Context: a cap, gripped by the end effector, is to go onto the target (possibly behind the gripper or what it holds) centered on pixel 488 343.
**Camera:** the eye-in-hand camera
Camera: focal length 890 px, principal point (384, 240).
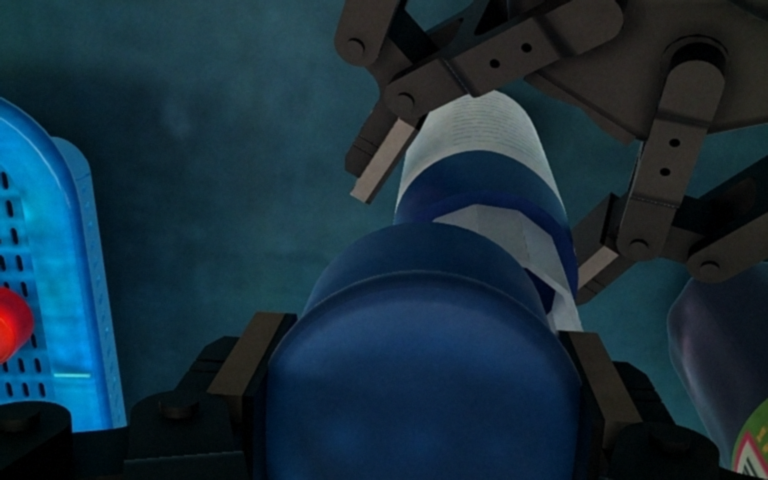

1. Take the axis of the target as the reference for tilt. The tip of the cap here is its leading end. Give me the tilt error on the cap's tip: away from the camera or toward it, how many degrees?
Away from the camera, 2°
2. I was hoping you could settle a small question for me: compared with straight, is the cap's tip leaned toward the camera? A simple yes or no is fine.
No
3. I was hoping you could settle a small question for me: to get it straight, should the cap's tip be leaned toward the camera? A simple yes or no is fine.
Yes
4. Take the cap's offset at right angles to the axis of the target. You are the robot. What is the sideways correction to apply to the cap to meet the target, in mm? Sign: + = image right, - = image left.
+12.5 mm
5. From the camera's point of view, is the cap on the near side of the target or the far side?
The near side.
